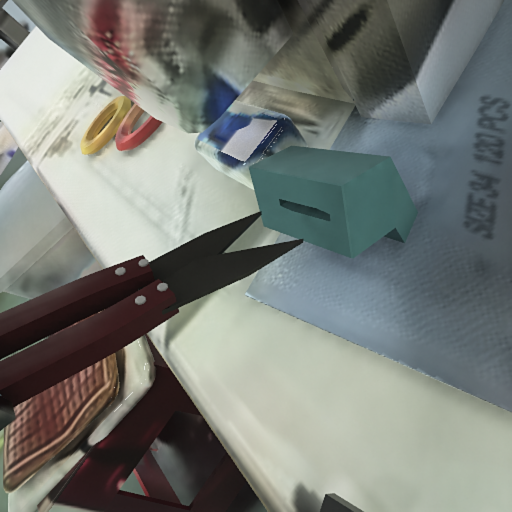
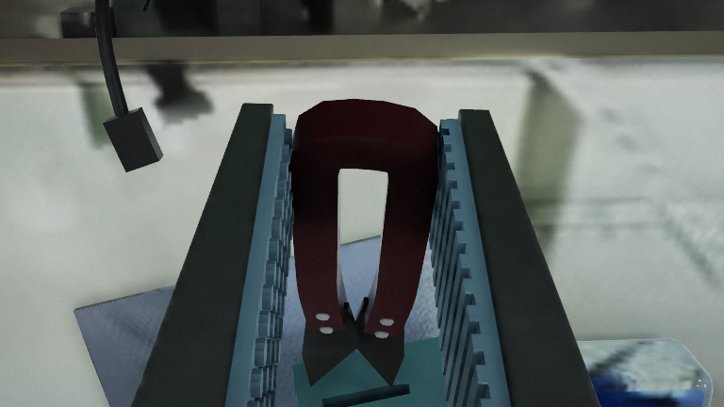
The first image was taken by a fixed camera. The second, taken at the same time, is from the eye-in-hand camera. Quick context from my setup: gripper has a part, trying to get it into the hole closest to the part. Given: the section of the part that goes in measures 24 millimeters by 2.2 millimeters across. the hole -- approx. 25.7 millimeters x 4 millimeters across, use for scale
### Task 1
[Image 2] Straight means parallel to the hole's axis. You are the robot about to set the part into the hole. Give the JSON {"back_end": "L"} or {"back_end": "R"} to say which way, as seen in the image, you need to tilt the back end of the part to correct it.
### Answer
{"back_end": "L"}

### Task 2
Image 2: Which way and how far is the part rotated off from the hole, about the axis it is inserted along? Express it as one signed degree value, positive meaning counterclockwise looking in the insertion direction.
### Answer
-10°

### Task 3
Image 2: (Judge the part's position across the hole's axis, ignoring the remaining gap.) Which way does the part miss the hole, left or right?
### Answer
left

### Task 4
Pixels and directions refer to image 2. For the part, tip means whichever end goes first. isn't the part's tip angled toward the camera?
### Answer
no

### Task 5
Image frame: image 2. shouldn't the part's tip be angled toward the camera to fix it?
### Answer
yes

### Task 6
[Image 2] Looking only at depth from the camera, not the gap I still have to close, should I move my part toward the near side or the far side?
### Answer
Toward the far side.

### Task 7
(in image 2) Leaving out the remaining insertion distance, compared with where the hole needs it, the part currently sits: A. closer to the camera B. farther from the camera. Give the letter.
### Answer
A
